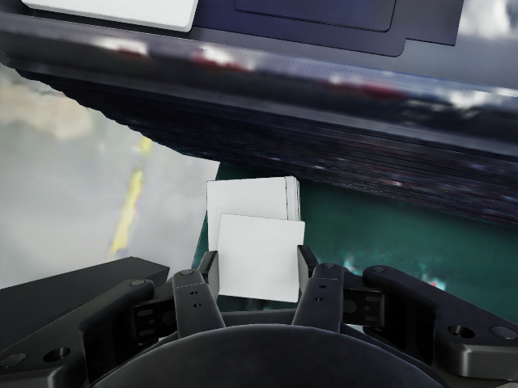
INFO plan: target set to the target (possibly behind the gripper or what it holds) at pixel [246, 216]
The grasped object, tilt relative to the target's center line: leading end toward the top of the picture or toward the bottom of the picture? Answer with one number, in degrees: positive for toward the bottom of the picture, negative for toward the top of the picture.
-0.7

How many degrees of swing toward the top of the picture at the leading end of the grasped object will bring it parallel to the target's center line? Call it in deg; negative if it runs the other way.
-0.7

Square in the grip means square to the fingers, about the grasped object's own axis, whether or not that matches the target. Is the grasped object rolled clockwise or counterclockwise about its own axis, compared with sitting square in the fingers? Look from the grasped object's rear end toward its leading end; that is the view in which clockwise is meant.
Clockwise

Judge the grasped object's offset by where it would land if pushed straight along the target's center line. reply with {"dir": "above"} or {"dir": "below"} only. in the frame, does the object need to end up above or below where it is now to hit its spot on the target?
{"dir": "above"}

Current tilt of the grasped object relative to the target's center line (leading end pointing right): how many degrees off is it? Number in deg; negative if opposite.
-7.0

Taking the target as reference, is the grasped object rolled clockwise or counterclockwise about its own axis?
Clockwise

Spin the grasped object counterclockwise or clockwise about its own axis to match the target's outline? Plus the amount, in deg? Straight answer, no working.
8.4° counterclockwise

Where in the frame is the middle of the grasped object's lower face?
[258, 256]

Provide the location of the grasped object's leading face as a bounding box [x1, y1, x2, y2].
[212, 212, 304, 301]

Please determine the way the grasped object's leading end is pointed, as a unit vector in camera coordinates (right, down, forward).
[0.00, 0.05, 1.00]

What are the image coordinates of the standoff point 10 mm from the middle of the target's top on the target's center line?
[243, 217]

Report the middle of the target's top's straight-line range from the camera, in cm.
18.2 cm

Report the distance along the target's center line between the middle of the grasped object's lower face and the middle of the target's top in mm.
Unclear when looking along the axis: probably 0 to 9 mm. A side view would settle it.

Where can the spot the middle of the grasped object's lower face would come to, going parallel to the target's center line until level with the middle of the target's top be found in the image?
[259, 255]
